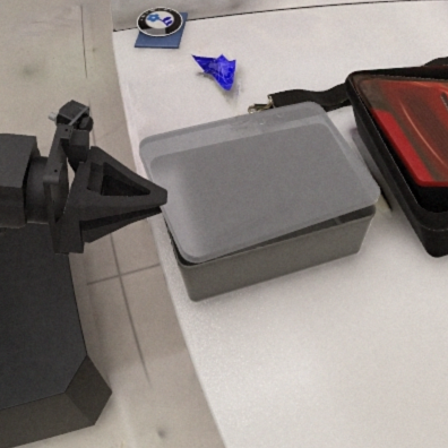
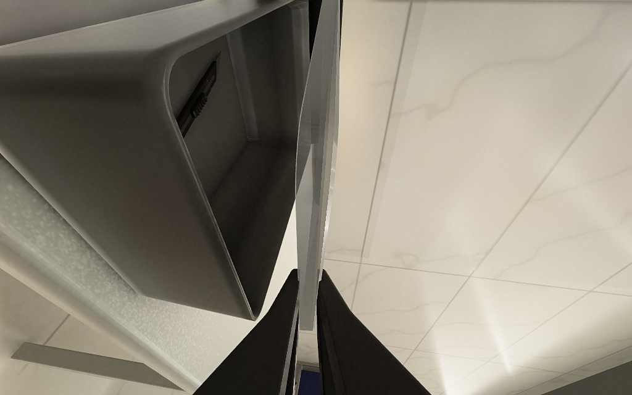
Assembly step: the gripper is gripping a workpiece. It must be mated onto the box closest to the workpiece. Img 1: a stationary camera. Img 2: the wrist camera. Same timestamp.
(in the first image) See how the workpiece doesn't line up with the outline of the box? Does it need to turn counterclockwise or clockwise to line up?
clockwise
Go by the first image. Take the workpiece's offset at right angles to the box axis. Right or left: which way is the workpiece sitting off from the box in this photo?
left
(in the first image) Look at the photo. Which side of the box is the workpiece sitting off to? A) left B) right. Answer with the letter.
A
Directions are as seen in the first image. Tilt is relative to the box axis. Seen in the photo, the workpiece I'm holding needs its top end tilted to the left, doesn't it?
Yes
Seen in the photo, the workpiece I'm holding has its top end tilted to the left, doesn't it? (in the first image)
No
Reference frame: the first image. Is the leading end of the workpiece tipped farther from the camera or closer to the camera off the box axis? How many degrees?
1 degree farther
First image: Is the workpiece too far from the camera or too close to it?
Too close to the camera, by 1.4 mm.
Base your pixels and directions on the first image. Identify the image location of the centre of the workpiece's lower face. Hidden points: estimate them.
x=259, y=173
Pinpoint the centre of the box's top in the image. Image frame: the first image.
x=260, y=186
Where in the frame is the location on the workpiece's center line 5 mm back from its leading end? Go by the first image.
x=259, y=169
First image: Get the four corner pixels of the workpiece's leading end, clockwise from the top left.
x=135, y=144, x=315, y=104, x=383, y=200, x=186, y=267
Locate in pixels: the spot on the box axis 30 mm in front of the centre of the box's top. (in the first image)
x=261, y=164
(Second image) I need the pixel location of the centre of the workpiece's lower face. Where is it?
x=315, y=138
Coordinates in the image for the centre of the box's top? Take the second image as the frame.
x=286, y=133
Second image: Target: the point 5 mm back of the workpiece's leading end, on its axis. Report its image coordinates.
x=322, y=138
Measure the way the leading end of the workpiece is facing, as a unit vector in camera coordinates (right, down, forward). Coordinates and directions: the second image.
[-1.00, -0.07, 0.01]
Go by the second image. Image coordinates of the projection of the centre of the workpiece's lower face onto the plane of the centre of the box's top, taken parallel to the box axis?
x=285, y=136
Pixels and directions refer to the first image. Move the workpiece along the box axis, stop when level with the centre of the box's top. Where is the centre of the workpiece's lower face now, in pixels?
x=258, y=187
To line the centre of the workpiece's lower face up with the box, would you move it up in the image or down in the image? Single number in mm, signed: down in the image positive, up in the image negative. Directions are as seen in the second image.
-1.6
